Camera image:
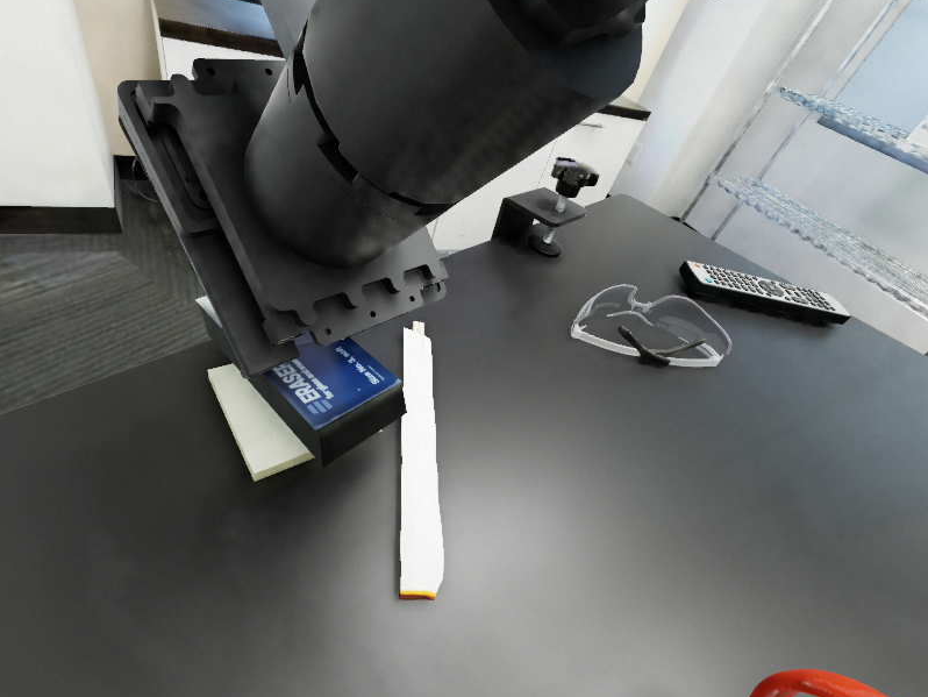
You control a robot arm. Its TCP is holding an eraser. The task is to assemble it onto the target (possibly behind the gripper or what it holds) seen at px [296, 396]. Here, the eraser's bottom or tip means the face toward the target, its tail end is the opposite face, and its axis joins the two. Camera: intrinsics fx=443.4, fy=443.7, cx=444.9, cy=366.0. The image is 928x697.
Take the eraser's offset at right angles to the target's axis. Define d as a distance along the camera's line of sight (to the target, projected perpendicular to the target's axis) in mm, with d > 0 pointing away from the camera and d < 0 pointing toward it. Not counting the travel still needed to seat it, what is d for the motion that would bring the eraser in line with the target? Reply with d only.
-4.2

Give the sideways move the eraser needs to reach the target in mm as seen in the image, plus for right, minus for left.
-2.9 mm

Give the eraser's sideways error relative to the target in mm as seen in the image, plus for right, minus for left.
+2.9 mm

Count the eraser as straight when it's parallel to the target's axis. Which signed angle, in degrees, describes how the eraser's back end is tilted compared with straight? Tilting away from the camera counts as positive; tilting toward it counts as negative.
+3.7°

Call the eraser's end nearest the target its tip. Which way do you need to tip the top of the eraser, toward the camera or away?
toward

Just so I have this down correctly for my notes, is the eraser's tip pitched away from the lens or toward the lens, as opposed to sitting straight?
Toward

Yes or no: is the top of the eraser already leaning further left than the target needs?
yes

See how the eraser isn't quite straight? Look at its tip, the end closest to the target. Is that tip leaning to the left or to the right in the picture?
Right

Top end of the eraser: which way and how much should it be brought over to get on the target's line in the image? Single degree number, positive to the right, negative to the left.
7.3°

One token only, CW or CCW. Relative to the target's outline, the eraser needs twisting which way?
CW
